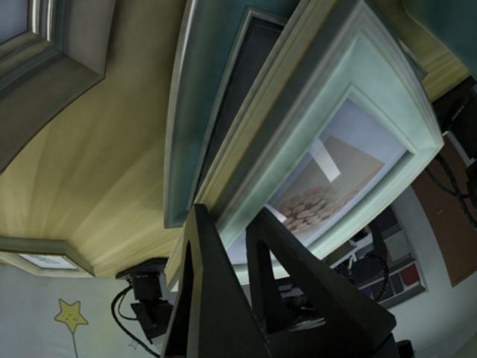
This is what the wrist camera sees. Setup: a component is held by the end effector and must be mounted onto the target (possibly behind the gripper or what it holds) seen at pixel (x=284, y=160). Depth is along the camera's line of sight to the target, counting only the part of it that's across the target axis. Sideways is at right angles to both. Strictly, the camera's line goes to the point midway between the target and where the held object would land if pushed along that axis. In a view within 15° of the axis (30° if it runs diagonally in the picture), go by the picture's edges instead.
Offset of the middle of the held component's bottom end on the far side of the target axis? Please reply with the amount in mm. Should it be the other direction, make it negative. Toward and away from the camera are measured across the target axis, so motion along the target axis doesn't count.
+18
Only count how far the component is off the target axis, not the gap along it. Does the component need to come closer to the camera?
Yes.
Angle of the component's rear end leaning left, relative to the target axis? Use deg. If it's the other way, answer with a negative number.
-5
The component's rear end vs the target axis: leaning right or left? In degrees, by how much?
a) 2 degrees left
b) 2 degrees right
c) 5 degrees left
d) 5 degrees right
d
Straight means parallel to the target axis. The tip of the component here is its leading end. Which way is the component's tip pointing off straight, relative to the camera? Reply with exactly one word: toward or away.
away
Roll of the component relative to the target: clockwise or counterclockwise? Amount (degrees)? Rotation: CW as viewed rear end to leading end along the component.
11 degrees clockwise
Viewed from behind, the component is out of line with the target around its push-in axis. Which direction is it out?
Clockwise
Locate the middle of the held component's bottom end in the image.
(303, 205)
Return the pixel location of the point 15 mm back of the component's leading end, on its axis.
(313, 224)
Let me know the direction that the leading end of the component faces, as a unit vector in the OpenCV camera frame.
[-0.26, -0.72, 0.65]
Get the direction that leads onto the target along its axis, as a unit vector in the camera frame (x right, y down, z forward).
[-0.26, -0.84, 0.48]
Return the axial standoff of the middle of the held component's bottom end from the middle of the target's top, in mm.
26
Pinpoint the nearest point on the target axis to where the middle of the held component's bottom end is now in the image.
(300, 197)
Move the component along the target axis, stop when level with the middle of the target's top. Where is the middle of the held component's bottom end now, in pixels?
(289, 171)
